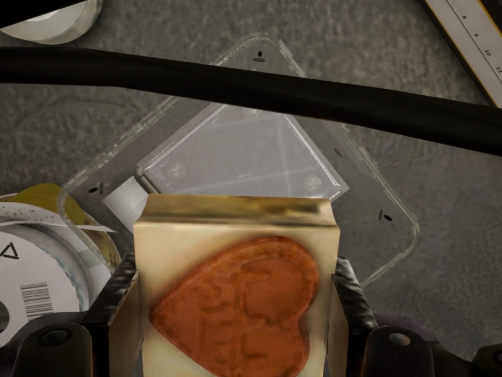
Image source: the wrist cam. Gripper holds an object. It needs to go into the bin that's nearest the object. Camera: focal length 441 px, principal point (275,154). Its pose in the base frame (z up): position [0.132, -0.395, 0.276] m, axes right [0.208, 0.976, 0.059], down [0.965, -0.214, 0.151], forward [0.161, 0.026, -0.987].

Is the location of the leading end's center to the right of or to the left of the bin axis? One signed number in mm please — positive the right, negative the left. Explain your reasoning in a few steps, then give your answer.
Leading end at (238,271), bin at (244,220)
Gap along the axis ≈ 29.6 mm
Pushed straight in, it lands at (240,238)
Its miss has a component of 2.8 px to the left
Scale that way ≈ 2.74 px/mm
Offset = 2.8 / 2.74 = 1.0 mm
Final answer: -1.0

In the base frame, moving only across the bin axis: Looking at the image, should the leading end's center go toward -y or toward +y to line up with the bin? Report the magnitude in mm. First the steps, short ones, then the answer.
Move to the right ≈ 1.0 mm, along [0.27, 0.96, 0.00]
Move away from the viewer ≈ -6.7 mm, along [0.96, -0.27, 0.00]
y: 1.0 × 0.96 + -6.7 × -0.27 = 2.8 mm
Final answer: 2.8 mm +y

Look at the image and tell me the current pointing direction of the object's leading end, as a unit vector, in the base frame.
[-0.20, 0.06, -0.98]

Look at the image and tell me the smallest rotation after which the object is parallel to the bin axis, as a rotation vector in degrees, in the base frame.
[-4, -12, 0]

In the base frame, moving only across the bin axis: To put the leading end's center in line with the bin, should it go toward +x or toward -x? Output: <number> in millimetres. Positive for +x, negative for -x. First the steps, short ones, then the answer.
Move to the right ≈ 1.0 mm, along [0.27, 0.96, 0.00]
Move away from the viewer ≈ -6.7 mm, along [0.96, -0.27, 0.00]
x: 1.0 × 0.27 + -6.7 × 0.96 = -6.2 mm
Final answer: -6.2

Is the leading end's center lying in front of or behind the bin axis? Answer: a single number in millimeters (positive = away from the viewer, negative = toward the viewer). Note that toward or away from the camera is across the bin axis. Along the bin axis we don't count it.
6.7

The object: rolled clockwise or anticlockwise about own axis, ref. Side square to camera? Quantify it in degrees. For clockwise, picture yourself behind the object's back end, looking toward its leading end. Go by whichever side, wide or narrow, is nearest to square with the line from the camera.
2 degrees anticlockwise

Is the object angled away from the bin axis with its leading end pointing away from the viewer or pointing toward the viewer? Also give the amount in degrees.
12 degrees toward

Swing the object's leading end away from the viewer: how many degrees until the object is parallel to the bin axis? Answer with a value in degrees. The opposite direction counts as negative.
12

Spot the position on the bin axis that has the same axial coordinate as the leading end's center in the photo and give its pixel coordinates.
(242,250)

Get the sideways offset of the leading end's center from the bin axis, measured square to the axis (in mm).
6.8
